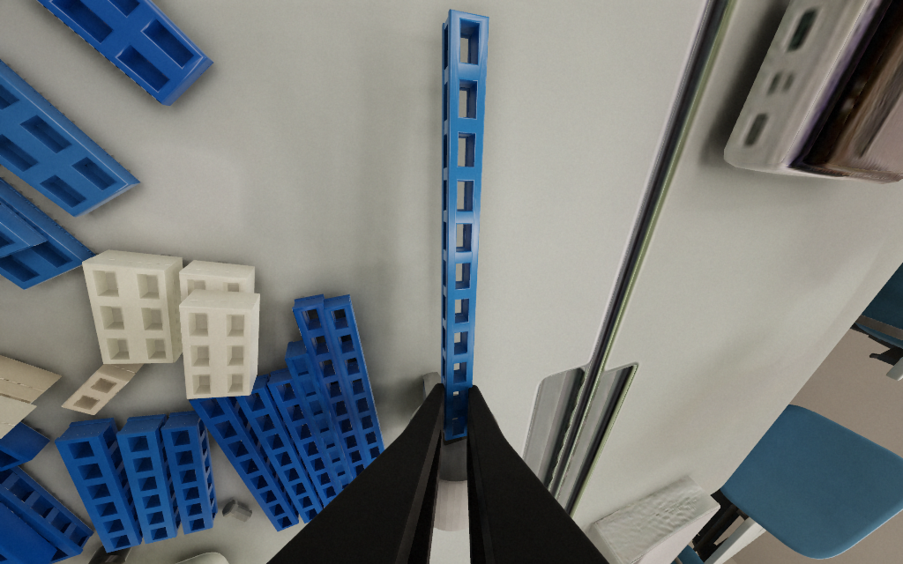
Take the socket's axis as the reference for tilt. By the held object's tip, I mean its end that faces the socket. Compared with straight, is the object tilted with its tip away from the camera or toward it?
It's tilted with its tip toward the camera.
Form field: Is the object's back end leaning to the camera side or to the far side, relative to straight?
The back end leans 7° to the far side.
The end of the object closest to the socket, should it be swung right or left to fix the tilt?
It should be swung left.
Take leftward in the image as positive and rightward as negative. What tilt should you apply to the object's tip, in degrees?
2°
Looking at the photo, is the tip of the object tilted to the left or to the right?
To the right.
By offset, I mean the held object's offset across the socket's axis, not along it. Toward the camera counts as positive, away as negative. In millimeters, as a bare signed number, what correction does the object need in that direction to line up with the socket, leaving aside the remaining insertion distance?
-2.7
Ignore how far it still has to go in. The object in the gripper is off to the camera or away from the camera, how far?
To the camera, 2.7 mm.
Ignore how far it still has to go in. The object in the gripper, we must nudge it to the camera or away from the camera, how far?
Away from the camera, 2.7 mm.
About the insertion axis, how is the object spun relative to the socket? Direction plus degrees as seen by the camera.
CW 4°
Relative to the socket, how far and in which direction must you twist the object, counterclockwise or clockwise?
Twist it 4° counterclockwise.
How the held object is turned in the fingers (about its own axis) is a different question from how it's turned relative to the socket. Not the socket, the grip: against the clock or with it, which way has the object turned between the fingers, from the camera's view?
against
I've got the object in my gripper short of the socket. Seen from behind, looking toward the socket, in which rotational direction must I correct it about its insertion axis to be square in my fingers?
Clockwise
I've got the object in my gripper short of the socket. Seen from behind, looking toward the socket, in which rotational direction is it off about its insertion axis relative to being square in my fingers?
Counter-clockwise
